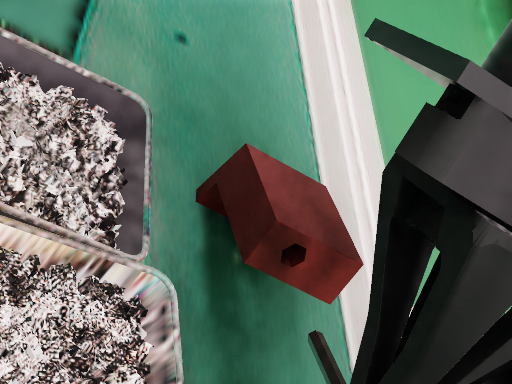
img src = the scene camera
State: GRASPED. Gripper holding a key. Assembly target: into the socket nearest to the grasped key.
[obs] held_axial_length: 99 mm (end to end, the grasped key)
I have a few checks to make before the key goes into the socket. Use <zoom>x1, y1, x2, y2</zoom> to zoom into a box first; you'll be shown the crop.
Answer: <zoom>210, 144, 450, 384</zoom>
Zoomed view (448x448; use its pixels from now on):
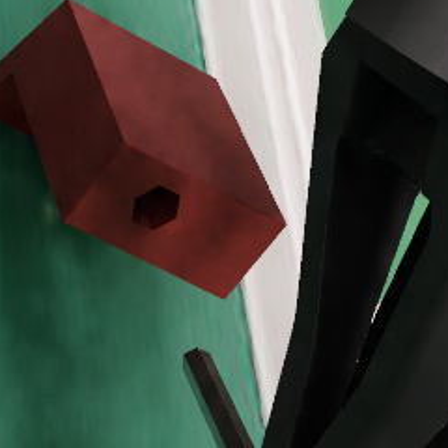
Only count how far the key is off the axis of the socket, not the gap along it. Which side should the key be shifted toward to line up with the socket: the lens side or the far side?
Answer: the lens side
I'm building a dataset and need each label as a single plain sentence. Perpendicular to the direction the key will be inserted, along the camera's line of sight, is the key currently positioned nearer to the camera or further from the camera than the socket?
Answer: It is positioned further from the camera.
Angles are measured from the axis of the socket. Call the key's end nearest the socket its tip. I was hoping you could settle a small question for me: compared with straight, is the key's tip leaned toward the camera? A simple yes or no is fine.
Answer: No
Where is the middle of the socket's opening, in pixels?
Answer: [155, 208]
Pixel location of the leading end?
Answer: [195, 360]
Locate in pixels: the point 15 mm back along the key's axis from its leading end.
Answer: [216, 405]
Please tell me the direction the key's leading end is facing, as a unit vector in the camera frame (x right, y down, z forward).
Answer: [-0.18, -0.38, 0.91]
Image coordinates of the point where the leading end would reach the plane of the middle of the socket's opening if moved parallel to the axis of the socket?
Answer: [153, 251]
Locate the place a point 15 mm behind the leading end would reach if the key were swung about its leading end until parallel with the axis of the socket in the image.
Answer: [217, 416]
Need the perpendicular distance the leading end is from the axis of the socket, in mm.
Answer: 9.6
